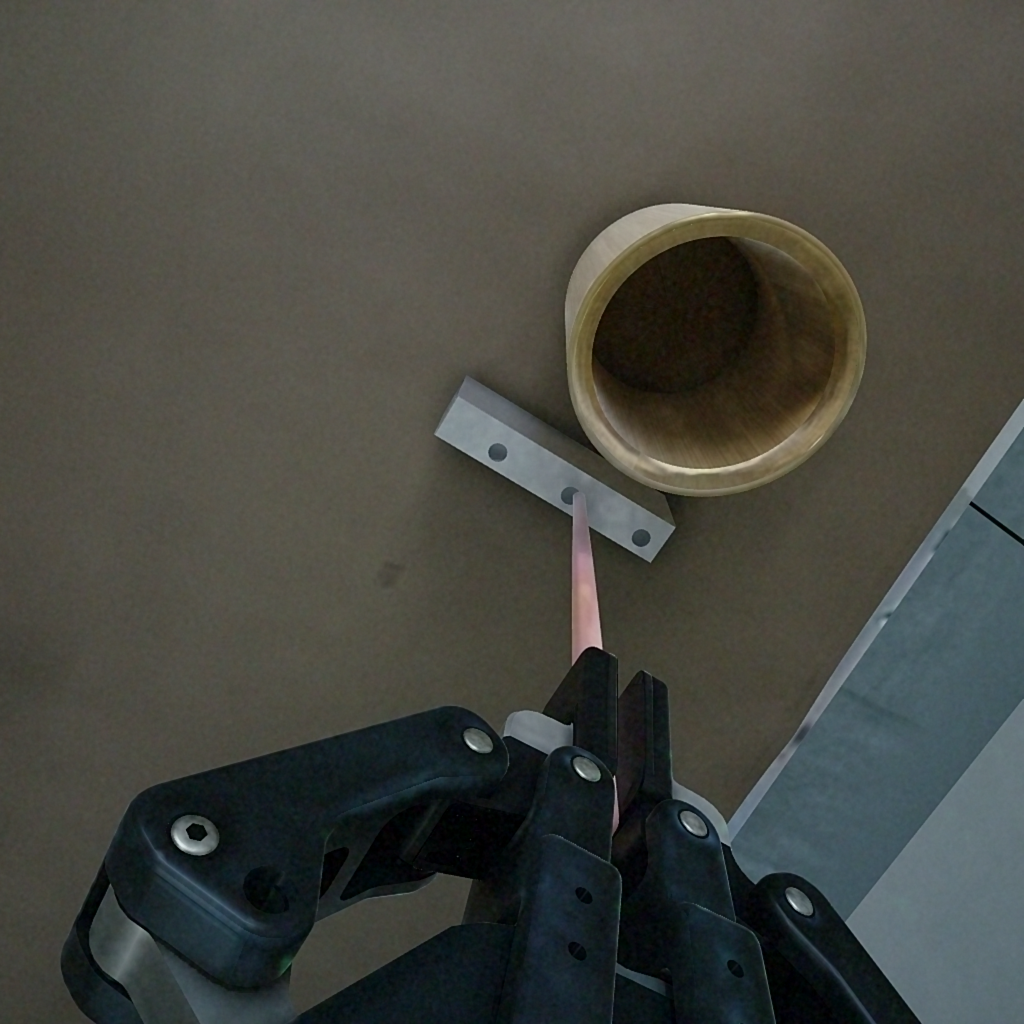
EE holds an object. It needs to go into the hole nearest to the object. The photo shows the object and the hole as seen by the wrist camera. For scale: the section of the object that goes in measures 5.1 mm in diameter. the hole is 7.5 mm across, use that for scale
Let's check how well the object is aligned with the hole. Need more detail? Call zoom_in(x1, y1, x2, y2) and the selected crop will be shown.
zoom_in(520, 460, 620, 560)
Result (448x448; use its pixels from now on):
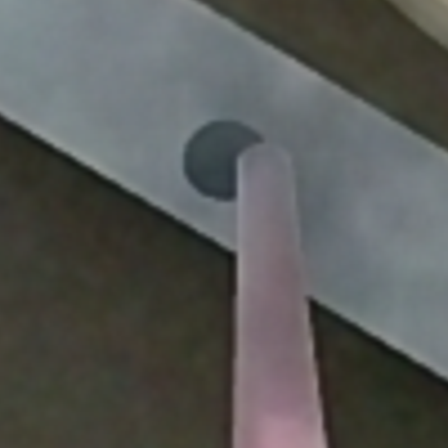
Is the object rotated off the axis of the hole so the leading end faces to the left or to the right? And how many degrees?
0 degrees
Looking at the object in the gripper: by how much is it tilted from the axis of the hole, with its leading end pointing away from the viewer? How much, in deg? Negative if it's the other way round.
+4
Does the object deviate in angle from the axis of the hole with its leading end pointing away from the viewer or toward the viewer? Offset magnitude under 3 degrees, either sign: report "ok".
Away
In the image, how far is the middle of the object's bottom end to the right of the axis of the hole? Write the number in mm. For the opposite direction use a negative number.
+3
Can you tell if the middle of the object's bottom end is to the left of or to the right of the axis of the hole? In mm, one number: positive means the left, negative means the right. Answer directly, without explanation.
-3
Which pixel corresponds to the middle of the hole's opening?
(225, 160)
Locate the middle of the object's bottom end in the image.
(264, 163)
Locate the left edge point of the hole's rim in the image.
(182, 163)
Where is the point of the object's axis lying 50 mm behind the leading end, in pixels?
(273, 324)
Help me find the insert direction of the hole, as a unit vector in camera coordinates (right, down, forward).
[0.04, -0.32, 0.95]
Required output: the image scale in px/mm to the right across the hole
11.4
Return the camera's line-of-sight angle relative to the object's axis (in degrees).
14 degrees
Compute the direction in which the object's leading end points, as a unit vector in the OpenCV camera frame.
[0.05, -0.26, 0.96]
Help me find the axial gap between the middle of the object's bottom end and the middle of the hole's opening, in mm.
1 mm
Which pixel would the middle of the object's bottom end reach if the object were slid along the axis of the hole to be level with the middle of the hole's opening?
(264, 159)
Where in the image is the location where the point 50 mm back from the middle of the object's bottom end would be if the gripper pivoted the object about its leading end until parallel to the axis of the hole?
(280, 366)
